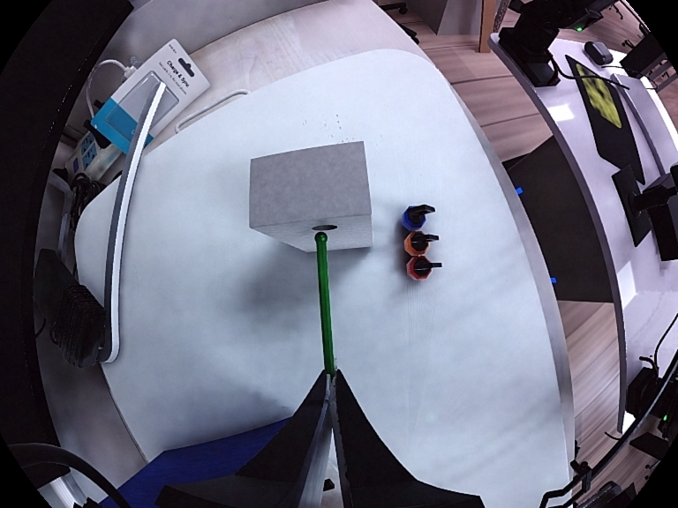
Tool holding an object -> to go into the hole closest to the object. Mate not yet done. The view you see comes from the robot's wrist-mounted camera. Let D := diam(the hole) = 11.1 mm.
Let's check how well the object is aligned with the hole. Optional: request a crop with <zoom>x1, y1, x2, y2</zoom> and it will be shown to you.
<zoom>270, 210, 370, 310</zoom>
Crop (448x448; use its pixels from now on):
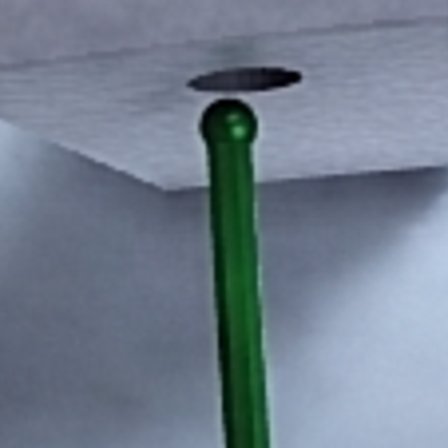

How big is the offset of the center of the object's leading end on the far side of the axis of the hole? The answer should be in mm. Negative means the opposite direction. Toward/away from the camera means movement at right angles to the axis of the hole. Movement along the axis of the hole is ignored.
-3.9

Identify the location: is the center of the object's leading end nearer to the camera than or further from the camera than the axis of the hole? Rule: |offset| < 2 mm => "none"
Nearer

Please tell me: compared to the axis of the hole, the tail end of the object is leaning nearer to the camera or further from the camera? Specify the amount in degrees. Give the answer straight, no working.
Nearer, 0.4°

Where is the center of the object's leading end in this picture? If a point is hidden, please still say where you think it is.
[227, 98]

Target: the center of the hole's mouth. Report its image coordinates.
[245, 81]

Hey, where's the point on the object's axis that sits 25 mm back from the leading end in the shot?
[243, 370]

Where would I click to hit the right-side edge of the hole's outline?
[303, 77]

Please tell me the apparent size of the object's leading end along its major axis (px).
52 px

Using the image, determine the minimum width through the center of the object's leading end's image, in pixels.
11 px

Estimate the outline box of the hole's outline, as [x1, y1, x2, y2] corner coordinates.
[188, 67, 303, 93]

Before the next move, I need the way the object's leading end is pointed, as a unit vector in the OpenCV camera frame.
[-0.06, -0.99, 0.12]

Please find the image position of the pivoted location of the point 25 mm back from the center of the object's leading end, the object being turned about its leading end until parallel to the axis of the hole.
[245, 370]

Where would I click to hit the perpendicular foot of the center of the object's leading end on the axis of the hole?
[246, 105]

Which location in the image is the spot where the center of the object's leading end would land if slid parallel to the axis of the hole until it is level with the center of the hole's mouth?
[225, 73]
